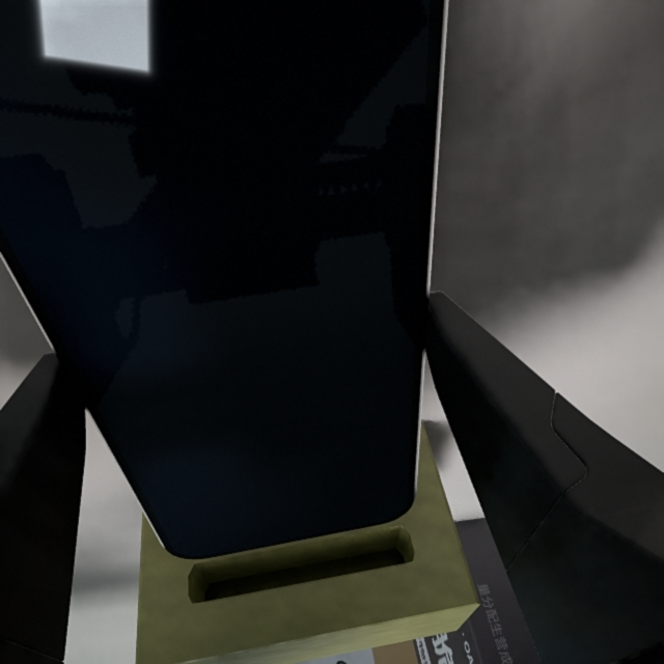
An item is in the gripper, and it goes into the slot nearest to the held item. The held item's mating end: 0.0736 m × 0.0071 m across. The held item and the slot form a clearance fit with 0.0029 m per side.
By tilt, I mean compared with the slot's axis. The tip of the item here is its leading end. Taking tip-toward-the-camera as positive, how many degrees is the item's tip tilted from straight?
11 degrees
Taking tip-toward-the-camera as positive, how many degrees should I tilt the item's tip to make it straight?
-11 degrees
